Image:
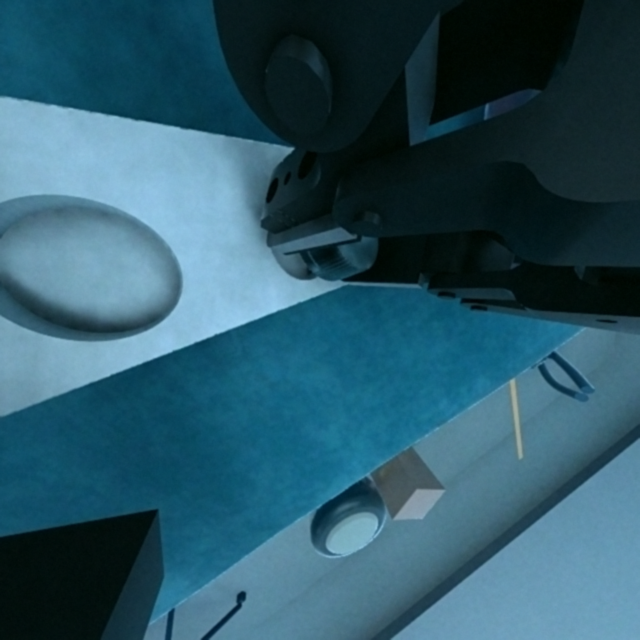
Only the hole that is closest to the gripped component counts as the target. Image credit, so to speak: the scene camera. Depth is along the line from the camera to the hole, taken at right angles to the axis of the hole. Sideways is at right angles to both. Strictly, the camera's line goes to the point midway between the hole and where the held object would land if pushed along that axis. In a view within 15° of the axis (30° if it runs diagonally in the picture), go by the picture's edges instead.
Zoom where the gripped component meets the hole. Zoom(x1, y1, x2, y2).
zoom(190, 140, 370, 320)
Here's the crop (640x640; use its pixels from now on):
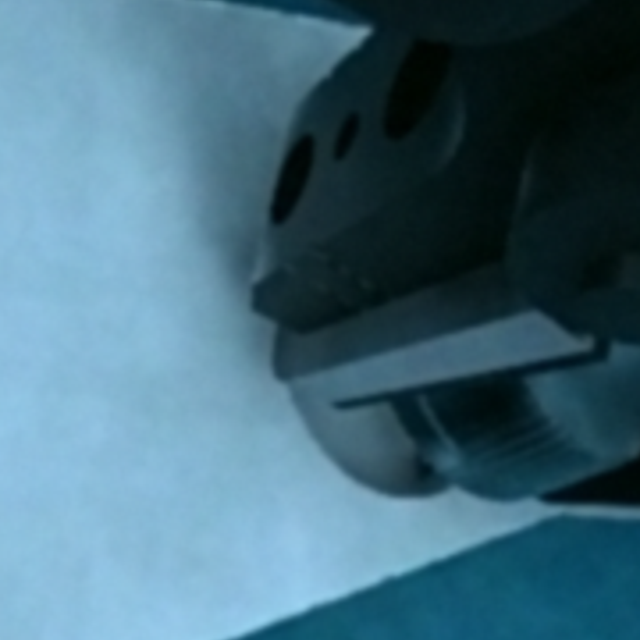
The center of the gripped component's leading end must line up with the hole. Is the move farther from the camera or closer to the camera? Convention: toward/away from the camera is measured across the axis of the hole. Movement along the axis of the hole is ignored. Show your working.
Leading end at (479, 367), hole at (409, 357)
Gap along the axis ≈ 6.3 mm
Pushed straight in, it lands at (446, 375)
Its miss has a component of 31.7 px farther from the camera
Scale that way ≈ 6.65 px/mm
Offset = 31.7 / 6.65 = 4.8 mm
Final answer: Closer
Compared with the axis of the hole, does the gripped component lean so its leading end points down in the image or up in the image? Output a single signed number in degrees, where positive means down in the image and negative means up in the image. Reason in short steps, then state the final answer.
Leading end at (479, 367)
10 mm back along its center line: (548, 331)
If it were straight, that would be at (543, 353)
The difference has a component of 20.3 px up in the image
At about 10.49 px/mm, that's 20.3 / 10.49 = 1.9 mm
Its back end leans asin(1.9 / 10) = 11° that way, so its leading end points down in the image
Final answer: 11
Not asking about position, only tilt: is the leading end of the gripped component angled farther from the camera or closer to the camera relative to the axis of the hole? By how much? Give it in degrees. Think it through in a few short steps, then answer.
If it were straight, the gripped component would be seen about 42° from end-on
It's seen about 52° from end-on
Its back end leans 52 - 42 = 10° farther from the camera, so its leading end points closer to the camera
Final answer: 10 degrees closer
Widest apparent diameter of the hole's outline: 304 px
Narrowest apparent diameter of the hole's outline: 225 px
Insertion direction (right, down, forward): [-0.64, -0.16, 0.76]
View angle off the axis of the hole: 37 degrees
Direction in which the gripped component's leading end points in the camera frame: [-0.69, 0.09, 0.72]
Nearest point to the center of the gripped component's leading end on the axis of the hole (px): (442, 348)
